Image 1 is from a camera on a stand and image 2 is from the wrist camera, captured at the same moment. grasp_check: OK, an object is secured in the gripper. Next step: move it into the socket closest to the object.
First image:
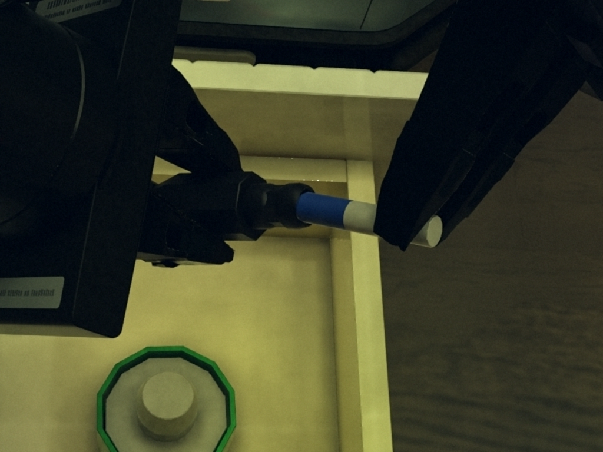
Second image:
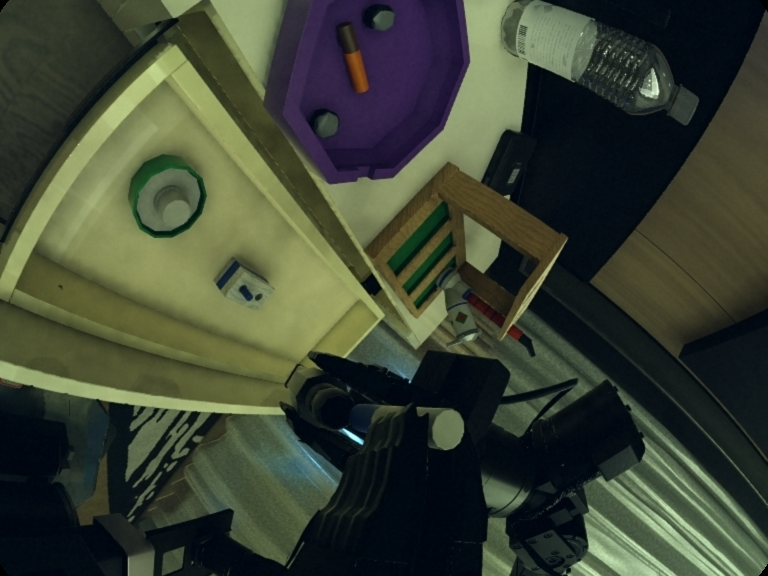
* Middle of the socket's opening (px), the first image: x=307, y=206
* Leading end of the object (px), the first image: x=302, y=206
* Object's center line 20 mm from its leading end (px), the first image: x=360, y=217
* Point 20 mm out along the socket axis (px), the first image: x=367, y=205
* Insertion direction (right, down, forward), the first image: [-0.87, 0.00, 0.50]
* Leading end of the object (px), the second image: x=360, y=417
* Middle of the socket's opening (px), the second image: x=337, y=411
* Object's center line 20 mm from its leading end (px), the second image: x=391, y=422
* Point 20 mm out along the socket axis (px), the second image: x=356, y=427
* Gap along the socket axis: 2.4 mm
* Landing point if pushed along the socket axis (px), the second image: x=357, y=415
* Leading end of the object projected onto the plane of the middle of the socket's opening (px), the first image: x=295, y=206

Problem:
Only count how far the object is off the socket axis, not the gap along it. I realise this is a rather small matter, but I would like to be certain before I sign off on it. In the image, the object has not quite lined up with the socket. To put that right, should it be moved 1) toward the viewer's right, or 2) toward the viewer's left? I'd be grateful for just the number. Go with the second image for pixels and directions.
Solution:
2

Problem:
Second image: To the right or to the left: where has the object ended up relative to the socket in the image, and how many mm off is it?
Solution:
To the right, 7.0 mm

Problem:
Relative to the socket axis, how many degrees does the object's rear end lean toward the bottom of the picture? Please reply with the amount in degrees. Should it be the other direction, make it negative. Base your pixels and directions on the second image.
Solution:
-8.0

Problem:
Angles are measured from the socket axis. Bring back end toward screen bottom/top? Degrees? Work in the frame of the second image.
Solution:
Toward screen bottom, 8.0°

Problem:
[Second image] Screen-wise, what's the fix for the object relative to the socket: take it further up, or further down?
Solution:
Take it further up on the screen.

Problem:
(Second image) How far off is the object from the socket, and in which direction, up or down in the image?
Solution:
1.7 mm down

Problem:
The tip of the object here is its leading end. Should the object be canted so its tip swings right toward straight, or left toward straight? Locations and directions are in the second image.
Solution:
Right

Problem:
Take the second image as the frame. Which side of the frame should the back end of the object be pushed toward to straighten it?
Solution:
Left

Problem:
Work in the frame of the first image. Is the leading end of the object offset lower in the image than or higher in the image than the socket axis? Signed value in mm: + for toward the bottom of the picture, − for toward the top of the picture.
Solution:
0.1
